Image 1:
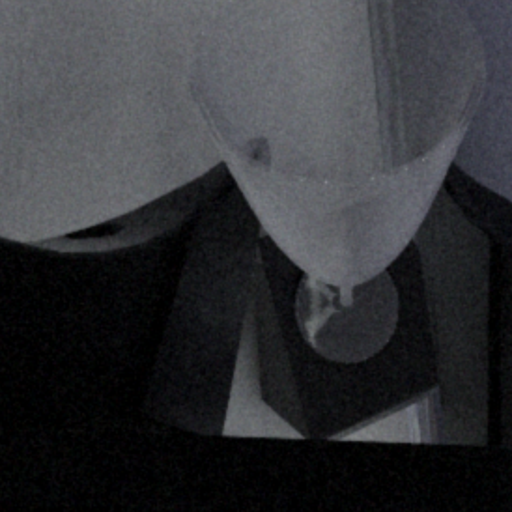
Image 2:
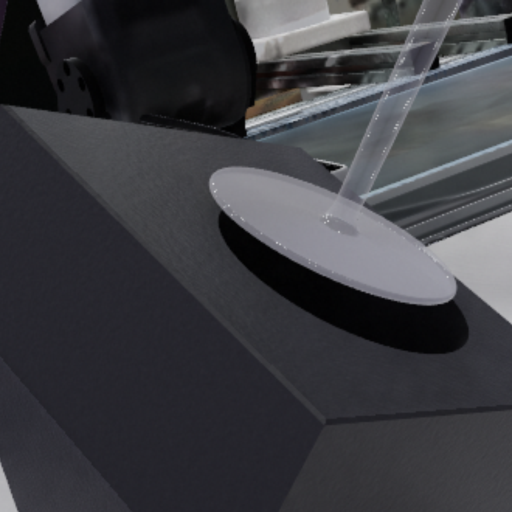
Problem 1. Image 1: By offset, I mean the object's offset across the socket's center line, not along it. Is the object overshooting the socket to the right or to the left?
right
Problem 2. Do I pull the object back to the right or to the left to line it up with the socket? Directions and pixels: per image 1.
left
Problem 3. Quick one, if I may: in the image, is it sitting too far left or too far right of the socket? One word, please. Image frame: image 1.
right
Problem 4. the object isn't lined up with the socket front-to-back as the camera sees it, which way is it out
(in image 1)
forward, toward the camera
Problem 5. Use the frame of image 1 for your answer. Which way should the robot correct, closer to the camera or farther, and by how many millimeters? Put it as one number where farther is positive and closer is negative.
+9 mm
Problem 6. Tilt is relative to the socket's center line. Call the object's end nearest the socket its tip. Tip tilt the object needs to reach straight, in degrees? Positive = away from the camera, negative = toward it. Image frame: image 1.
-3°
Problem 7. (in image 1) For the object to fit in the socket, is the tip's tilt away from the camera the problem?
Yes
